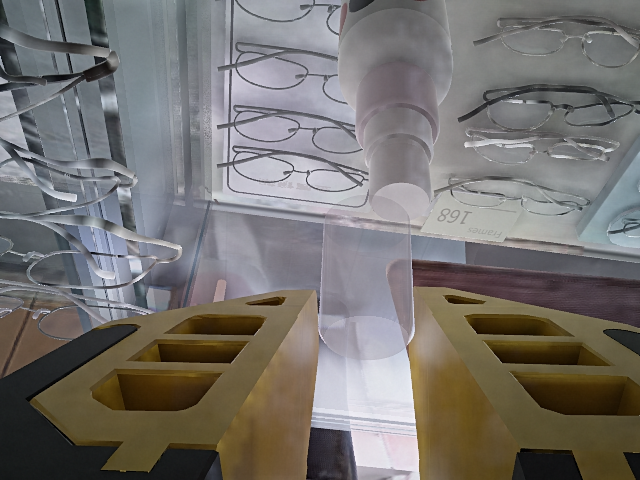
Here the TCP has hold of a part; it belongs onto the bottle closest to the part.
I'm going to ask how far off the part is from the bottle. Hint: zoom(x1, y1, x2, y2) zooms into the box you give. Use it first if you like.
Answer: zoom(200, 130, 500, 430)
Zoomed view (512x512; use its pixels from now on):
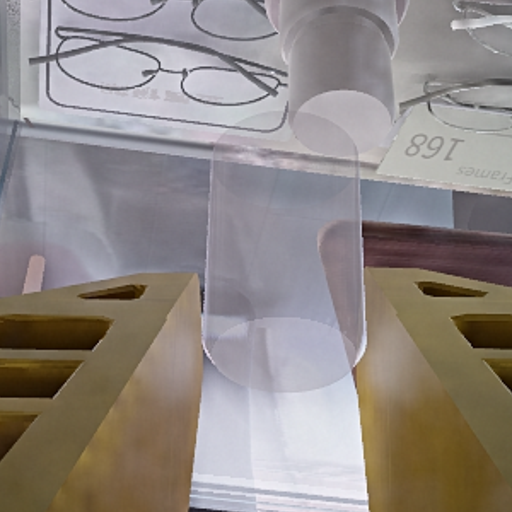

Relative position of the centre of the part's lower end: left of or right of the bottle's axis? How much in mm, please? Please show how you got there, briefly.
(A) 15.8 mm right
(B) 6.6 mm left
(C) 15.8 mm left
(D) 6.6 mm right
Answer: Leading end at [284, 162], bottle at [341, 124]
Gap along the axis ≈ 8.2 mm
Pushed straight on, it lands at [285, 109]
Its miss has a component of 56.4 px left
Scale that way ≈ 8.57 px/mm
Offset = 56.4 / 8.57 = 6.6 mm
So: B

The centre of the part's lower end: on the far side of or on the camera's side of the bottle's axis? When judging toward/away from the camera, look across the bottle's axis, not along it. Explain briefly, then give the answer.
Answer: Leading end at [284, 162], bottle at [341, 124]
Gap along the axis ≈ 8.2 mm
Pushed straight on, it lands at [285, 109]
Its miss has a component of 16.8 px towards the camera
Scale that way ≈ 5.9 px/mm
Offset = 16.8 / 5.9 = 2.8 mm
So: camera's side
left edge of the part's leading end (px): [211, 163]
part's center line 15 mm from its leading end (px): [284, 271]
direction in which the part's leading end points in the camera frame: [0.05, -0.76, 0.65]
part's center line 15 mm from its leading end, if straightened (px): [284, 272]
